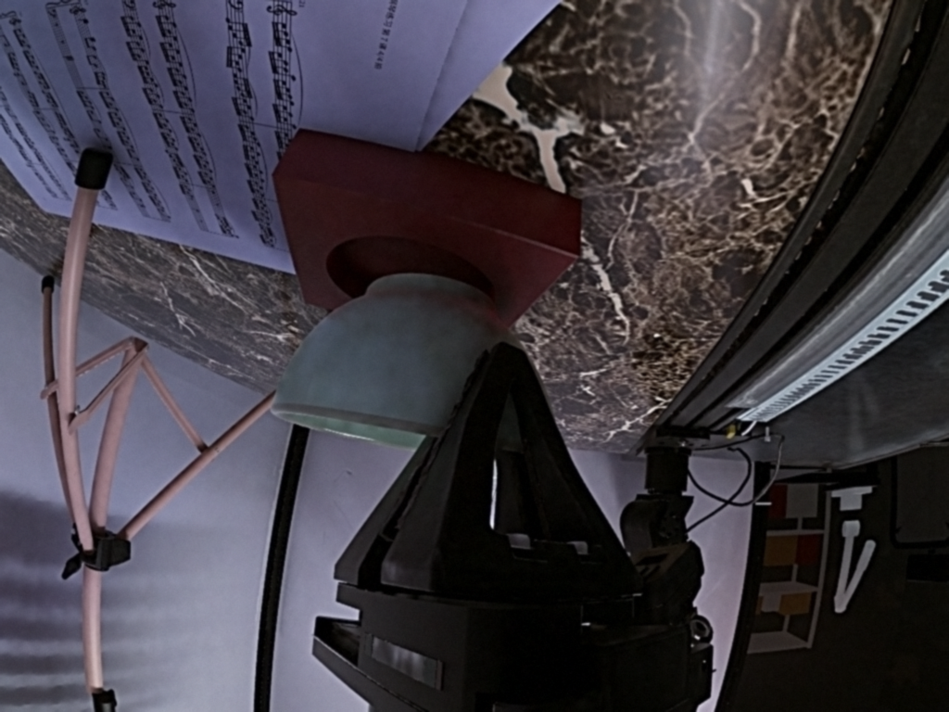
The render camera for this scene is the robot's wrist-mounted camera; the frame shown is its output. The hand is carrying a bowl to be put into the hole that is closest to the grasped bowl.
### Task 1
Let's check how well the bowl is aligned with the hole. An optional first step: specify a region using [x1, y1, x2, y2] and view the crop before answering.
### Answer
[300, 160, 640, 500]
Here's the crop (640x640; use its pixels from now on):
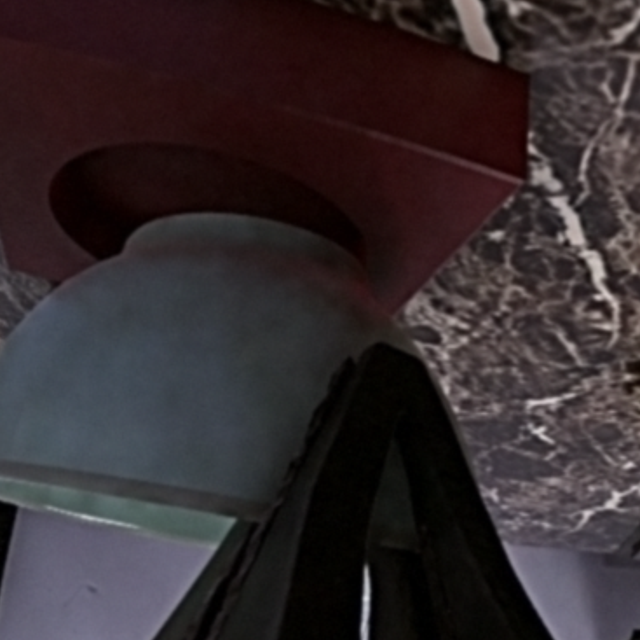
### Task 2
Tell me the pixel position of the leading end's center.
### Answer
(246, 268)
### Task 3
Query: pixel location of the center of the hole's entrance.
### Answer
(205, 238)
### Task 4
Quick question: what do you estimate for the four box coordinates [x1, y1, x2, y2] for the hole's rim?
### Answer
[48, 142, 367, 307]
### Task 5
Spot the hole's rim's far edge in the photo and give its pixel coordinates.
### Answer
(194, 299)
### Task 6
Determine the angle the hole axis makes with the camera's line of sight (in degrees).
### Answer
63
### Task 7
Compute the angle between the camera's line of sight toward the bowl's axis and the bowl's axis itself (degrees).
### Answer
67
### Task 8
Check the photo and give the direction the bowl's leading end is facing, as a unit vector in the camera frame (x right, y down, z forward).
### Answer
[0.12, -0.95, 0.28]
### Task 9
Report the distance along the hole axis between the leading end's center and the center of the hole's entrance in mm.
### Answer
3.2 mm
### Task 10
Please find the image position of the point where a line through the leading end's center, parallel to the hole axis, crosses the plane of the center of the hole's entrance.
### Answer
(248, 256)
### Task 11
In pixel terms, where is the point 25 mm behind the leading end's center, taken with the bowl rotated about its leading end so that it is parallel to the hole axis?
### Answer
(224, 367)
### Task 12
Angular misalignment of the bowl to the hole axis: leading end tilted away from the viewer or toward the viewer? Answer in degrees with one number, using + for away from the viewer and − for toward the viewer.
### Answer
-3
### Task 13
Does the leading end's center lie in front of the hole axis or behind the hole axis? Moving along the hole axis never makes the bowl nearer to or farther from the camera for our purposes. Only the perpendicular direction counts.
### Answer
Behind
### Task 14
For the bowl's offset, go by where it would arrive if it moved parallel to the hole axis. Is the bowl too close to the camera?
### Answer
No.
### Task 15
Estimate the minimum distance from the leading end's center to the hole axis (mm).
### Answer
11.7
